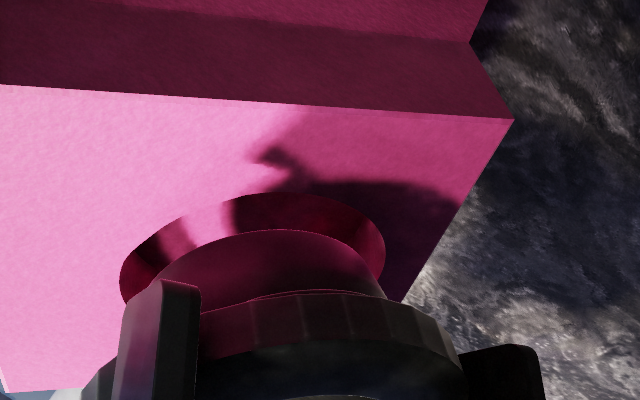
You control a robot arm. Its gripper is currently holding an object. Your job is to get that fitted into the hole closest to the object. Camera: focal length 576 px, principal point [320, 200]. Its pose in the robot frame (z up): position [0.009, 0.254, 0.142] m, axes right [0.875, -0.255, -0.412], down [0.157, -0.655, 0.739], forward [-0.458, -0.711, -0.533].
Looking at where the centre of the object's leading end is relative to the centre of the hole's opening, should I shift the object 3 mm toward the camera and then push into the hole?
Not yet. Tilt the object's back end 3 deg away from the camera, pivoting on its leading end. Then make that move, and slide it straight in.

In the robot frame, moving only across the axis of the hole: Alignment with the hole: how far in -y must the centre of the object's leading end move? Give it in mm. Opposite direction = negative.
-3

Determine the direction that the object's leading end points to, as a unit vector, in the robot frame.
[-0.59, 0.04, -0.80]

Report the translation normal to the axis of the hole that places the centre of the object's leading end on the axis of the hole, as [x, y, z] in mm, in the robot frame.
[1.1, 2.9, -0.4]

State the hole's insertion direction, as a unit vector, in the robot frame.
[-0.57, 0.08, -0.82]

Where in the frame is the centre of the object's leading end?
[259, 304]

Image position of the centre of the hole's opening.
[257, 279]

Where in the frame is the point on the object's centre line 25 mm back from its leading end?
[272, 387]

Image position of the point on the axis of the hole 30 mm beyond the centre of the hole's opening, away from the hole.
[271, 380]

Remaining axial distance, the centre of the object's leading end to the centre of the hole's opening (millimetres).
6 mm

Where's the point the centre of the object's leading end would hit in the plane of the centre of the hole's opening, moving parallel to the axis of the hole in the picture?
[257, 285]

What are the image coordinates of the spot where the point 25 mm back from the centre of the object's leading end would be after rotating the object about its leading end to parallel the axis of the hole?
[271, 389]
